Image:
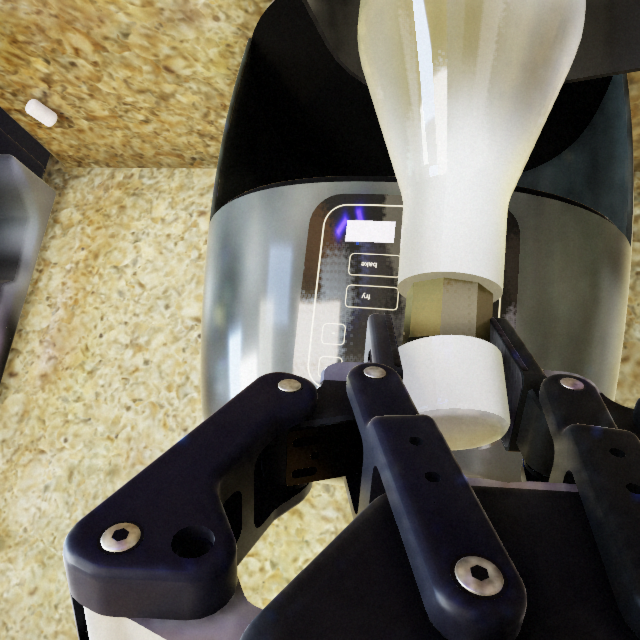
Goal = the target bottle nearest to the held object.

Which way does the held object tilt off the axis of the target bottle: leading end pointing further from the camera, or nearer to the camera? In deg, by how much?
further, 13.4°
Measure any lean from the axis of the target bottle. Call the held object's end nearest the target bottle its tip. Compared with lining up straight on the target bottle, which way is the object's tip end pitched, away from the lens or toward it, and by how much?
Away from the lens, 13.4°
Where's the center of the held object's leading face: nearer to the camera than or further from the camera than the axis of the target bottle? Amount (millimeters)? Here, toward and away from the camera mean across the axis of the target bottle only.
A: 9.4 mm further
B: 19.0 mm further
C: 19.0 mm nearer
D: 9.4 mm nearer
D
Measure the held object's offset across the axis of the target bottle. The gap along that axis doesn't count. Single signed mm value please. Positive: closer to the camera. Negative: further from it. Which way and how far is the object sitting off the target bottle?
9.4
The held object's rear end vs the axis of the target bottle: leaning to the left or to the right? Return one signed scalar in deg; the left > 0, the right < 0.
-7.7
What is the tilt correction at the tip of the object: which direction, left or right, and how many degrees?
Right, 7.7°
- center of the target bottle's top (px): [445, 347]
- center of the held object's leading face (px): [443, 363]
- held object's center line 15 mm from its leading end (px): [447, 415]
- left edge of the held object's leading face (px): [386, 365]
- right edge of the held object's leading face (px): [501, 360]
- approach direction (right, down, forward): [0.13, -0.95, 0.29]
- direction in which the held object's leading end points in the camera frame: [0.04, -0.85, 0.52]
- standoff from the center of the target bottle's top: 7.1 mm
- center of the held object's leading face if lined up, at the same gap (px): [444, 370]
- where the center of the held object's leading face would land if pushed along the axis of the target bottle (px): [444, 338]
